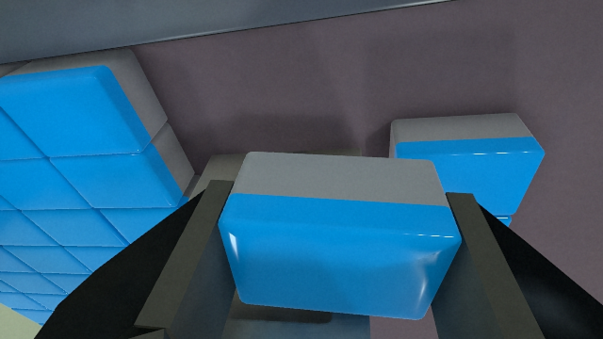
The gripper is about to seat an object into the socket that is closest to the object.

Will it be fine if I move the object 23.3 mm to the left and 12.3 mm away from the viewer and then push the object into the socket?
Not yet. Tilt the object's tail end 8° to the left, pivoting on its leading end. Then make that move, and slide it straight in.
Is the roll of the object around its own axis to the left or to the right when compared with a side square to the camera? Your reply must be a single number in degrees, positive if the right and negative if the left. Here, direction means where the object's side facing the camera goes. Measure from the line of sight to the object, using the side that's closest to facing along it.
2
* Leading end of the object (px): (330, 271)
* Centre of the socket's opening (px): (257, 277)
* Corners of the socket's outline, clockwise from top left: (201, 241), (334, 242), (331, 324), (170, 315)
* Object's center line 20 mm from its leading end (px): (333, 230)
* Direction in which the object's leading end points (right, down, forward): [0.02, 0.78, 0.63]
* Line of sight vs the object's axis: 32°
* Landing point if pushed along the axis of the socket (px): (332, 282)
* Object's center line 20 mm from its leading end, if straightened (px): (323, 233)
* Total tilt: 8°
